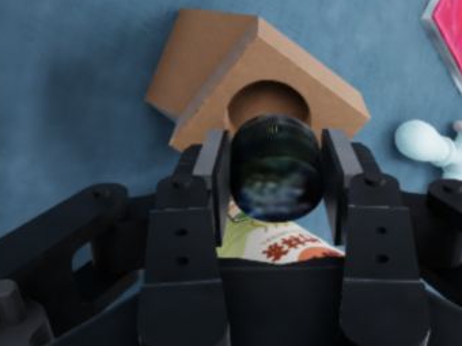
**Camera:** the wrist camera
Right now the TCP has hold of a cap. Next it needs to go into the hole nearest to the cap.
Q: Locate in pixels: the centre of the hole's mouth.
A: [268, 121]
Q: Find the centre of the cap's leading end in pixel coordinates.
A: [275, 148]
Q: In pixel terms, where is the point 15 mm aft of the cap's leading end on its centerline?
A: [277, 180]
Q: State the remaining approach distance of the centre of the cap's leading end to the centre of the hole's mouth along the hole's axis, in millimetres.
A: 27 mm
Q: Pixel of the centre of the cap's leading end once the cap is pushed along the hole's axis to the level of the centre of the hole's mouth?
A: [274, 113]
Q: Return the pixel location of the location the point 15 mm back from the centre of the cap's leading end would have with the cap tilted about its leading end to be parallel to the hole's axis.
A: [275, 173]
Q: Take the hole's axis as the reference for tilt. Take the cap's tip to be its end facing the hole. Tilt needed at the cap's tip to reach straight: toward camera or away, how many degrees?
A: Away, 12°
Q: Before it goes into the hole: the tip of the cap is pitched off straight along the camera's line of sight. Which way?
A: Toward the lens
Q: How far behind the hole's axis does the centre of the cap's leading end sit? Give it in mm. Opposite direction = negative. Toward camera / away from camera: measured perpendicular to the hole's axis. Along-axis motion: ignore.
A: -4
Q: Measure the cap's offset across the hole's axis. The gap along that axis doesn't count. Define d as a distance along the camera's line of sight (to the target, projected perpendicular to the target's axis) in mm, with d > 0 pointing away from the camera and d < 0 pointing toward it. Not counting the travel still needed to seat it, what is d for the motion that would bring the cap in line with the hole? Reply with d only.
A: 4
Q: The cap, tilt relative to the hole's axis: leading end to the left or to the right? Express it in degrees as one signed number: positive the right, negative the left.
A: -1
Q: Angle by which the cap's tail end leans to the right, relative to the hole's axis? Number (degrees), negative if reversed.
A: 1
